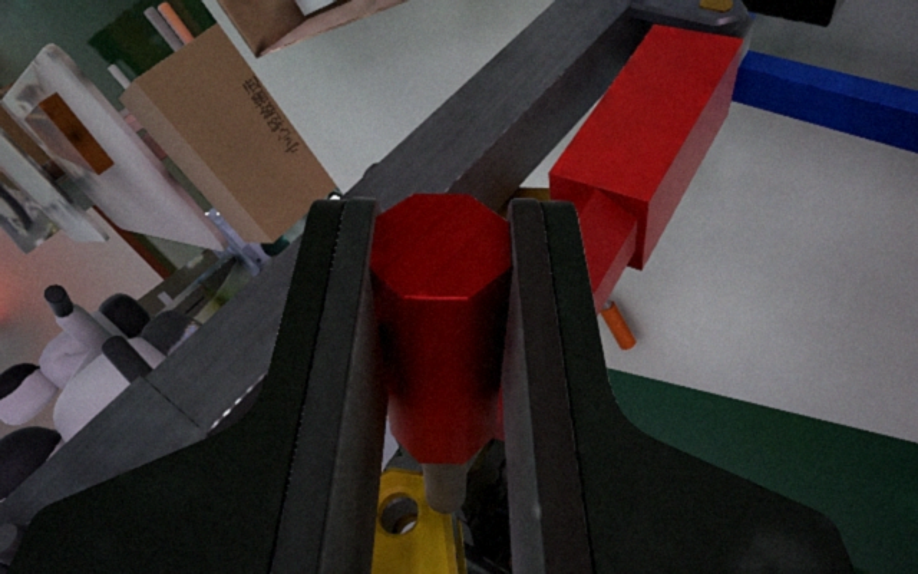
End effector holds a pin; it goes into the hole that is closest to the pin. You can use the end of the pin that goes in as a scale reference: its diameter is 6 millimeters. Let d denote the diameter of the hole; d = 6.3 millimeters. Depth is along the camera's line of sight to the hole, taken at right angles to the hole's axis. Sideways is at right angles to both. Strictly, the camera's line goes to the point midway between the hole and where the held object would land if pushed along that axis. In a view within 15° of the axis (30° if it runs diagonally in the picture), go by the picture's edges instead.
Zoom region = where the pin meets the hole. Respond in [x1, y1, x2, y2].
[360, 310, 620, 570]
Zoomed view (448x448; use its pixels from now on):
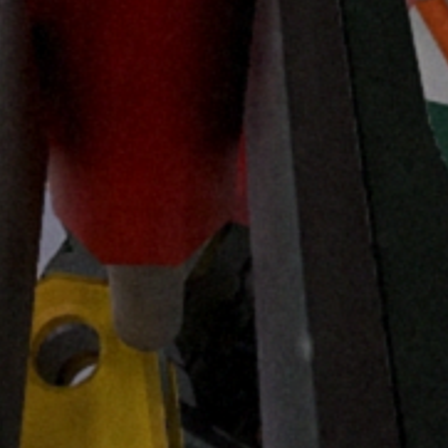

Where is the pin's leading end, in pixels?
[147, 327]

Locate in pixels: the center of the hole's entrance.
[64, 347]

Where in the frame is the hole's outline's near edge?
[80, 379]

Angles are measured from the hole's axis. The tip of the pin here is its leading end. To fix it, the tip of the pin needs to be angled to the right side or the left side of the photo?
It needs to be angled to the right side.

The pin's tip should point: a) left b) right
b
